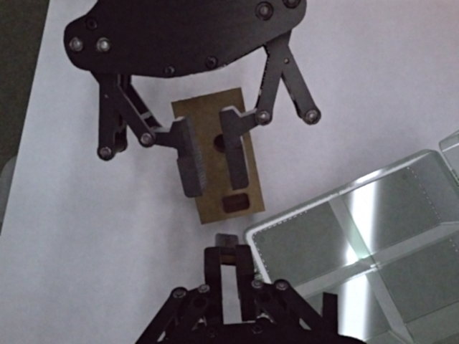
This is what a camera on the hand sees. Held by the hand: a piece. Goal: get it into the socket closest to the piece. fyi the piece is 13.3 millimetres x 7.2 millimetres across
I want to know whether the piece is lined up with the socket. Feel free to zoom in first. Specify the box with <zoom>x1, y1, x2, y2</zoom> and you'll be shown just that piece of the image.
<zoom>160, 190, 280, 310</zoom>
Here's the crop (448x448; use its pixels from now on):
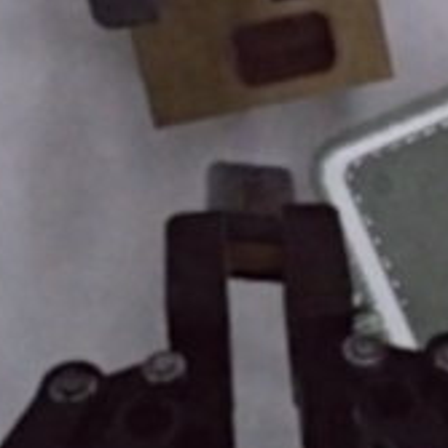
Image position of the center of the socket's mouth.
(284, 49)
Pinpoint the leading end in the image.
(247, 185)
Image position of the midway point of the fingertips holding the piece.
(253, 257)
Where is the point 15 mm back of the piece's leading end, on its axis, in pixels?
(252, 234)
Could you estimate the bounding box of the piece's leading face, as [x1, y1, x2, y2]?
[200, 159, 295, 211]
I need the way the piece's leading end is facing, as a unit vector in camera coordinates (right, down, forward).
[-0.05, -0.26, 0.96]
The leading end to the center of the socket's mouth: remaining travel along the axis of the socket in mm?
33.2 mm
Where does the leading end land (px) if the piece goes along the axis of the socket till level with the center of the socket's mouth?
(240, 102)
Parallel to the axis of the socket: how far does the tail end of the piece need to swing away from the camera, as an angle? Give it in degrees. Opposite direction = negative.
-1
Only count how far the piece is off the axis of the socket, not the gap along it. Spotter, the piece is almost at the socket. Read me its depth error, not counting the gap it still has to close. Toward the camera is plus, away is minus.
-8.6 mm
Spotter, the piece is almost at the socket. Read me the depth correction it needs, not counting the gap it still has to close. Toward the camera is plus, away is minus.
+8.6 mm
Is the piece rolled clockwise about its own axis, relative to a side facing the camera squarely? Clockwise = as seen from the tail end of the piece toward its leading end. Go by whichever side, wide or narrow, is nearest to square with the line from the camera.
Yes
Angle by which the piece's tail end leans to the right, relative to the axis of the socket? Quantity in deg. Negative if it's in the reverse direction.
0
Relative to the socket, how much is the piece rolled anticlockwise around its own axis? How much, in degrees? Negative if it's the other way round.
-19
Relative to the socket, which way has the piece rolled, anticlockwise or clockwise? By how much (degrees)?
19 degrees clockwise
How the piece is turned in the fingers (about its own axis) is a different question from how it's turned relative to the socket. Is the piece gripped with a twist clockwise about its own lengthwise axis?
Yes
